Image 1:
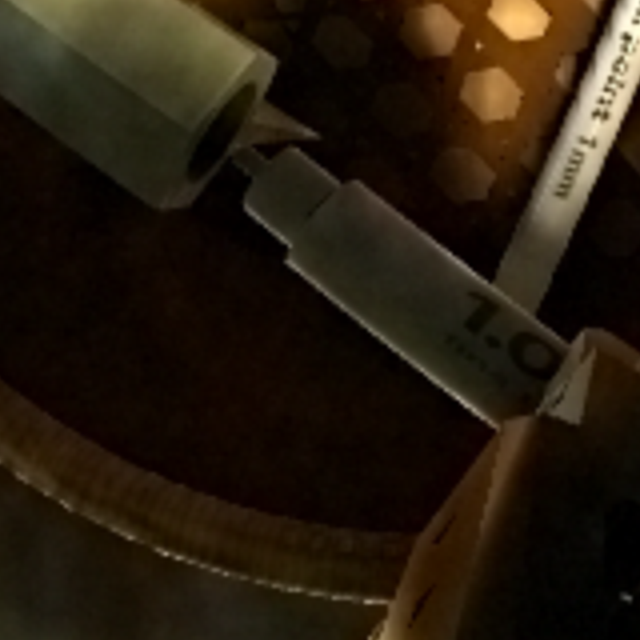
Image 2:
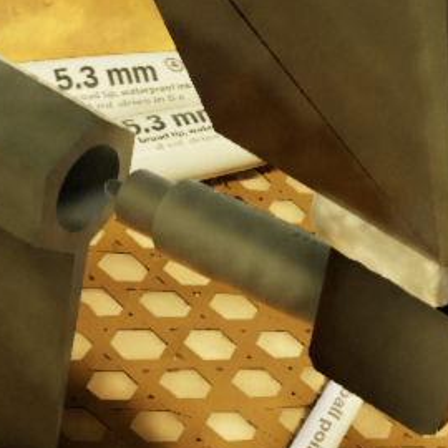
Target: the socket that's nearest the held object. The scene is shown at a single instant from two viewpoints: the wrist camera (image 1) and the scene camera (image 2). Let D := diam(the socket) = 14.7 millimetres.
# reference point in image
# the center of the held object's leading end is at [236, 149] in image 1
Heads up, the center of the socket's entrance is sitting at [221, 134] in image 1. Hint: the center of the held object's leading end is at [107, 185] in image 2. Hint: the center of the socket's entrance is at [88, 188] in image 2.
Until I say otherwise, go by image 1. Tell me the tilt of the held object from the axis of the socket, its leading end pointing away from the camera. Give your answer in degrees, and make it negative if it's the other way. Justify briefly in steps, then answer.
If it were straight, the held object would be seen about 78° from end-on
It's seen about 71° from end-on
Its rear end leans 78 - 71 = 7° towards the camera, so its leading end points away from the camera
Answer: 7
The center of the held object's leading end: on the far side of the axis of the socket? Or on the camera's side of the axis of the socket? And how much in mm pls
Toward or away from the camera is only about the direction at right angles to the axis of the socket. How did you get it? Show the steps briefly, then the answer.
Image 1: leading end at [236, 149], socket at [221, 134]
Image 2: leading end at [107, 185], socket at [88, 188]
Let g be the gap along the axis, d the offset away from image 1's camera, and s the offset downward in image 1
s ≈ 0.4 mm
In image 1 it looks 2.4 mm out along the axis: 0.97 g + 0.22 d = 2.4
In image 2 it looks -1.9 mm across the axis (down is positive): 0.88 d + 0.48 s = -1.9
Solving: g = 3.0 mm, d = -2.4 mm
Answer: Camera's side, 2.4 mm
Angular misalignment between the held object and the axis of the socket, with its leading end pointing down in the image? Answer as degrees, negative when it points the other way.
-7
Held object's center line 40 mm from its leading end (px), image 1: [509, 375]
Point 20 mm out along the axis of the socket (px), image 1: [363, 229]
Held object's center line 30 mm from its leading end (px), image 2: [273, 264]
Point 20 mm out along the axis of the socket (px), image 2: [201, 253]
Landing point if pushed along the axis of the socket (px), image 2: [89, 175]
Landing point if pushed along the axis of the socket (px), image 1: [215, 134]
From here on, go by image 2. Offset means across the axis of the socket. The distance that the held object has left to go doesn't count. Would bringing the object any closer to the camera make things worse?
Yes
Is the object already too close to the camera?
Yes
